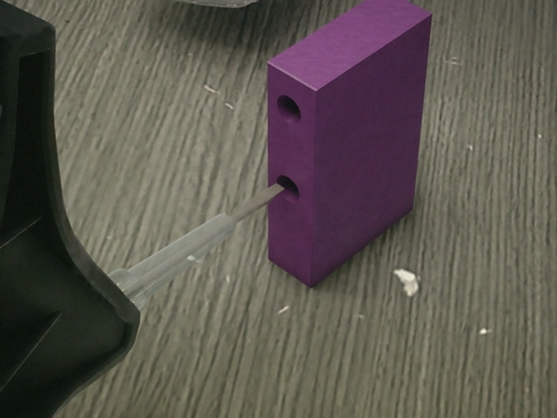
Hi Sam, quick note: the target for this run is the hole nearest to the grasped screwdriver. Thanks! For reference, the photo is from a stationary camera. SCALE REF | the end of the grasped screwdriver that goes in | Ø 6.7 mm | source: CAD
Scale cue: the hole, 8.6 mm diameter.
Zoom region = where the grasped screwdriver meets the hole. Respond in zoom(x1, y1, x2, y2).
zoom(190, 130, 330, 270)
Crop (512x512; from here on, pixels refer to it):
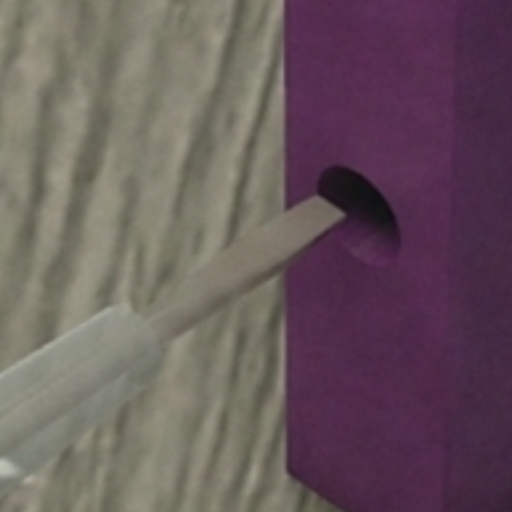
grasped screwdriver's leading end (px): (330, 207)
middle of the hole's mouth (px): (358, 216)
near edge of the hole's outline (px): (384, 197)
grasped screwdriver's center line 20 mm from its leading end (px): (159, 324)
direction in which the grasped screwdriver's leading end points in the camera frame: [0.61, -0.43, 0.67]
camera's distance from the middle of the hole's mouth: 36.3 cm
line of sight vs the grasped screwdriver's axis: 47 deg
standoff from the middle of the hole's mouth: 2 mm

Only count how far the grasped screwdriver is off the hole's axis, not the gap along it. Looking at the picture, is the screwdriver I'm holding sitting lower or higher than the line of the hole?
higher

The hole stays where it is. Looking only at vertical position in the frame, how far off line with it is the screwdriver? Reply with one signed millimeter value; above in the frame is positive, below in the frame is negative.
+2 mm

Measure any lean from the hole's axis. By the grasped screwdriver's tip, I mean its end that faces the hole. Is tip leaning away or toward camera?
away
